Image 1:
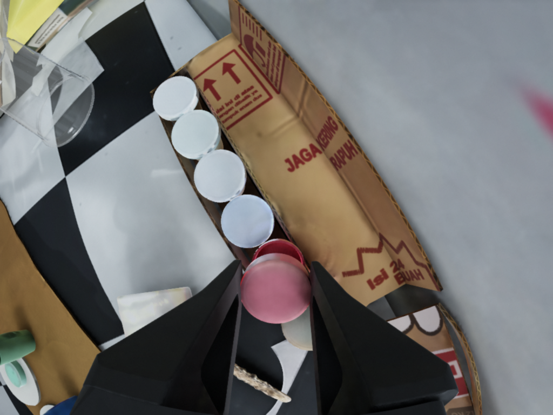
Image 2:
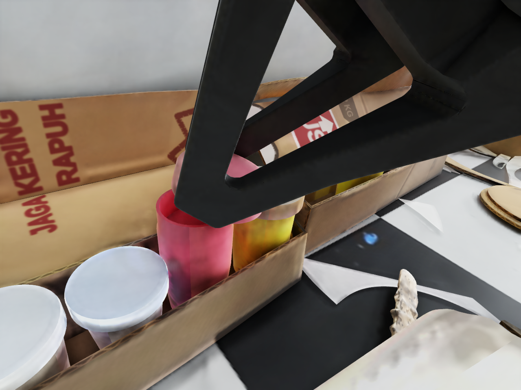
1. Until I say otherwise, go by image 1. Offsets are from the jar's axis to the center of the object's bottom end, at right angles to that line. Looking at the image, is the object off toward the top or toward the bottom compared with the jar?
It's off toward the bottom of the image.

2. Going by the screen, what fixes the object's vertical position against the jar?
Bring it higher

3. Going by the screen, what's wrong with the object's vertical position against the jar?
It's low

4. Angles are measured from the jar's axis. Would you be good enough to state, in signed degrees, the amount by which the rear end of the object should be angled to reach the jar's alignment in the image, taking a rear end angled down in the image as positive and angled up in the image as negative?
-14°

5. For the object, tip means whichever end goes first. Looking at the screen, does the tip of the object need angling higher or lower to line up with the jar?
Lower

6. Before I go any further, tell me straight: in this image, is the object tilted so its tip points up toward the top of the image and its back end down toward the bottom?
Yes

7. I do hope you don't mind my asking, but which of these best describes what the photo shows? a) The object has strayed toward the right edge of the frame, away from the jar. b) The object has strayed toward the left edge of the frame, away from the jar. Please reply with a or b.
b
